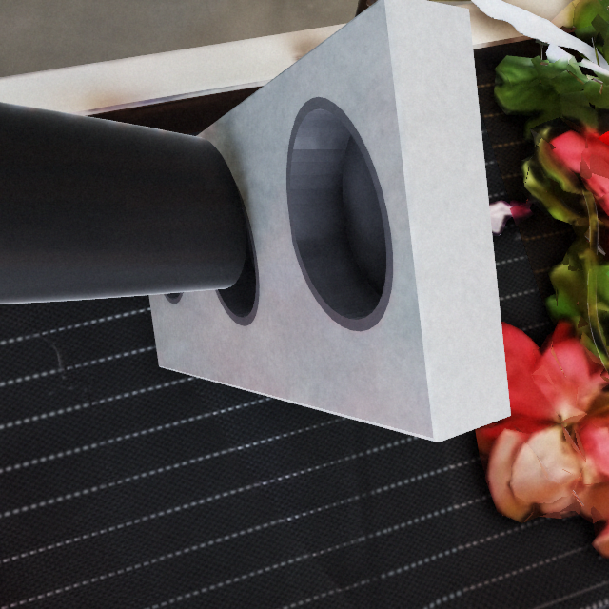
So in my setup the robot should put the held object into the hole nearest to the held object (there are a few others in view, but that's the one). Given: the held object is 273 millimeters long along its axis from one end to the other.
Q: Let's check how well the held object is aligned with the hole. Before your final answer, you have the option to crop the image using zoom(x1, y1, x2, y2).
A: zoom(0, 10, 380, 390)
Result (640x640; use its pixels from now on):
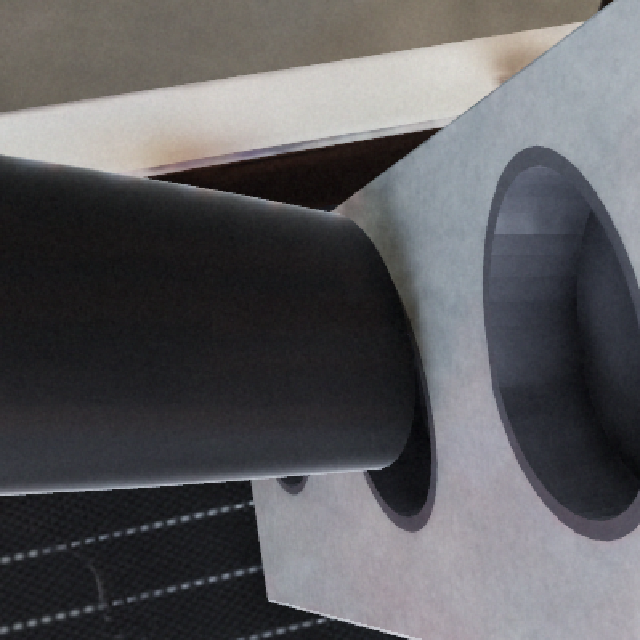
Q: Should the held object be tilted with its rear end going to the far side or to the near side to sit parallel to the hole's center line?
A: far side
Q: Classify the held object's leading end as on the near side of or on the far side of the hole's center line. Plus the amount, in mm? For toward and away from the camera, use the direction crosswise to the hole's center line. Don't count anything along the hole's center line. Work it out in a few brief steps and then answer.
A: Leading end at [357, 342], hole at [382, 390]
Gap along the axis ≈ 4.8 mm
Pushed straight in, it lands at [383, 341]
Its miss has a component of 5.2 px to the near side
Scale that way ≈ 2.42 px/mm
Offset = 5.2 / 2.42 = 2.1 mm
=> near side, 2.1 mm
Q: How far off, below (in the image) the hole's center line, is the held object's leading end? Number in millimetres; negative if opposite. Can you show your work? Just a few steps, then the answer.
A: Leading end at [357, 342], hole at [382, 390]
Gap along the axis ≈ 4.8 mm
Pushed straight in, it lands at [383, 341]
Its miss has a component of 49.1 px toward the top of the picture
Scale that way ≈ 5.84 px/mm
Offset = 49.1 / 5.84 = 8.4 mm
=> -8.4
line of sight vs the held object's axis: 56°
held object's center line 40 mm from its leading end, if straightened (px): [104, 357]
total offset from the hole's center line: 8.7 mm
